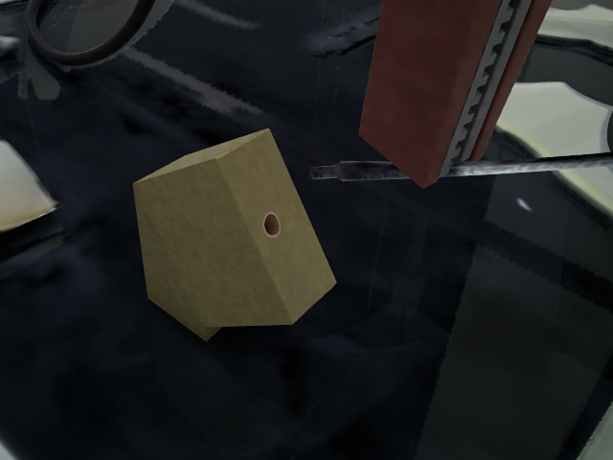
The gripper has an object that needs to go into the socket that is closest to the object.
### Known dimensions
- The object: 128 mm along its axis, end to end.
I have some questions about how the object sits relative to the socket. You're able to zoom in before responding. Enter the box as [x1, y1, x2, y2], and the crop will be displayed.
[230, 100, 410, 280]
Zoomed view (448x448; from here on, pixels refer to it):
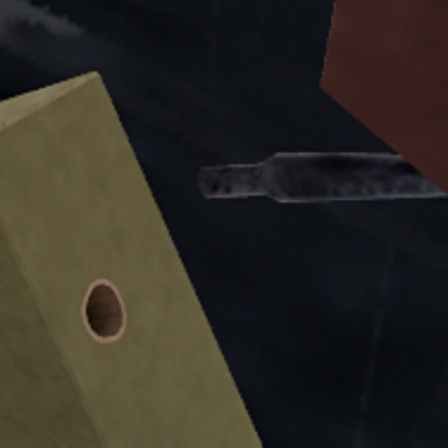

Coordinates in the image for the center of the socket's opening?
[104, 311]

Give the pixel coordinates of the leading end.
[204, 182]

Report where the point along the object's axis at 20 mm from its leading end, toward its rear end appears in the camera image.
[363, 173]

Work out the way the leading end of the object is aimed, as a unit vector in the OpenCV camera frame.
[-0.69, -0.02, 0.72]

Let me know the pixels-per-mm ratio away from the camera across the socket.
7.2

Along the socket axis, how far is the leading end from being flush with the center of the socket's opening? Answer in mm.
13.6 mm

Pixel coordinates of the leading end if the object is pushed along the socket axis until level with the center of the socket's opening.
[107, 206]

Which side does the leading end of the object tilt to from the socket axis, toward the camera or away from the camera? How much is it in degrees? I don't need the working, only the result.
Away, 4°

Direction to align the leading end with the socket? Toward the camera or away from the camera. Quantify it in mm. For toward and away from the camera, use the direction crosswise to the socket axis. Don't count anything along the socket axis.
Toward, 3.4 mm

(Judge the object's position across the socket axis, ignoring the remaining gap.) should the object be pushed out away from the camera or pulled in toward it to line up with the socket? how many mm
pulled in toward the camera, 3.4 mm

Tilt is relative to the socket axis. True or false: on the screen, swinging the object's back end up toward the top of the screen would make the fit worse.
False

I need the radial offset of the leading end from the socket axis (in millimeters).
10.8 mm
